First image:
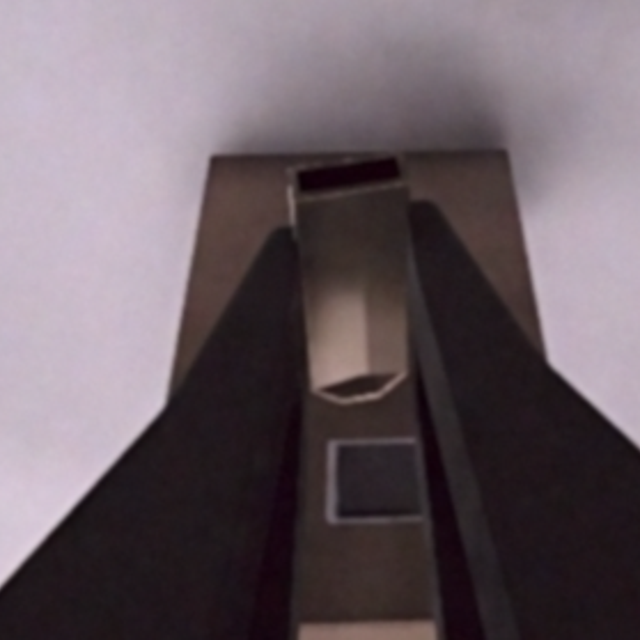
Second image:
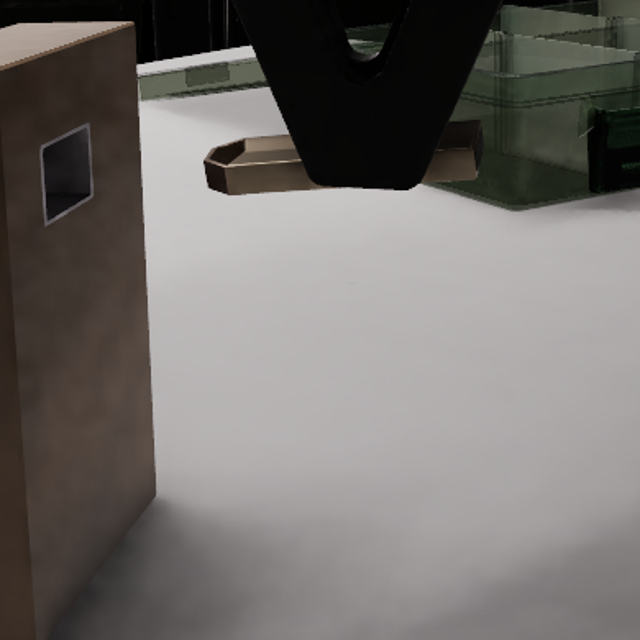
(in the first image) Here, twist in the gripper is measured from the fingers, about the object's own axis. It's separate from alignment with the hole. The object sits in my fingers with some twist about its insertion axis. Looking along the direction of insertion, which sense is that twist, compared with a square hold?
Counterclockwise

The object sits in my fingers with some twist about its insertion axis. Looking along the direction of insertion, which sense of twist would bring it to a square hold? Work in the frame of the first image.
Clockwise

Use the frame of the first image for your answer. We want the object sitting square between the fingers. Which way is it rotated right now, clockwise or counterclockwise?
Right now it's rotated counterclockwise, by 8°.

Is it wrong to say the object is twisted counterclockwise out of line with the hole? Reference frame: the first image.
No

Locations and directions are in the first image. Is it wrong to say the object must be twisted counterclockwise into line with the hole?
Yes

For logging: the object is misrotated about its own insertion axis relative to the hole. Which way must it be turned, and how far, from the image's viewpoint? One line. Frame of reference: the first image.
clockwise 9 degrees

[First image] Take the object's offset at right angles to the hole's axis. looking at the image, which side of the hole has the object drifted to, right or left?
left

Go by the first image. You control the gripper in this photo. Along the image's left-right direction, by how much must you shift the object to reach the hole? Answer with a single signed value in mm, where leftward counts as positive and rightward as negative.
-5.4 mm

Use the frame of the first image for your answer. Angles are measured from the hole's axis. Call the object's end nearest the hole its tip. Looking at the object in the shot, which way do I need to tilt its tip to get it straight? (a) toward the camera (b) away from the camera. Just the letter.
a
